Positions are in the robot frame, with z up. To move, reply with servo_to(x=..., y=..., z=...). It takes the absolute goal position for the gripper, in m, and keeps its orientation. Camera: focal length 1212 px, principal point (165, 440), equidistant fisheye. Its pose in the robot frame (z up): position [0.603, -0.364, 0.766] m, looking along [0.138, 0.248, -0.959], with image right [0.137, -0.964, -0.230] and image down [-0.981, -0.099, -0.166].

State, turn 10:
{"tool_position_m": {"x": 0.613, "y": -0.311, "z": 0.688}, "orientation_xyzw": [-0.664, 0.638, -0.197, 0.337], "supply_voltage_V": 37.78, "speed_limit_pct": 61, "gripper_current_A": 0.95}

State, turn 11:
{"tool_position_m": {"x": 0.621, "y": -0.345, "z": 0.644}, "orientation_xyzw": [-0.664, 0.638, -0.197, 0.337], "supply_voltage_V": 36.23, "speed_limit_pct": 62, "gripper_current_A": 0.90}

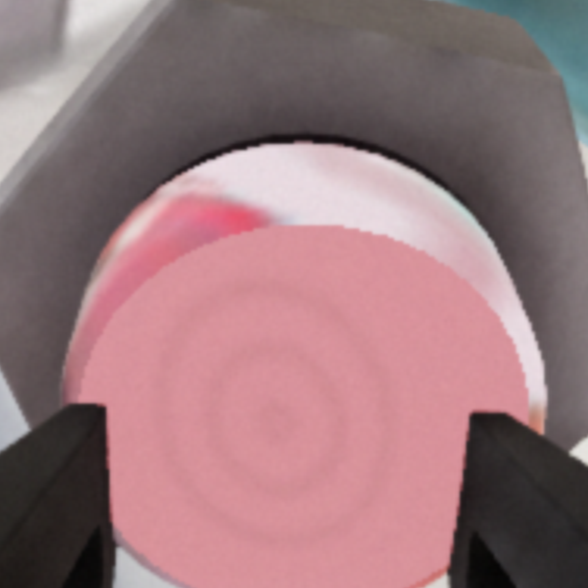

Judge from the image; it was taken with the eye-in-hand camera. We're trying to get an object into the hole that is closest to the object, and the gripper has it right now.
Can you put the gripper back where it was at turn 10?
servo_to(x=0.613, y=-0.311, z=0.688)
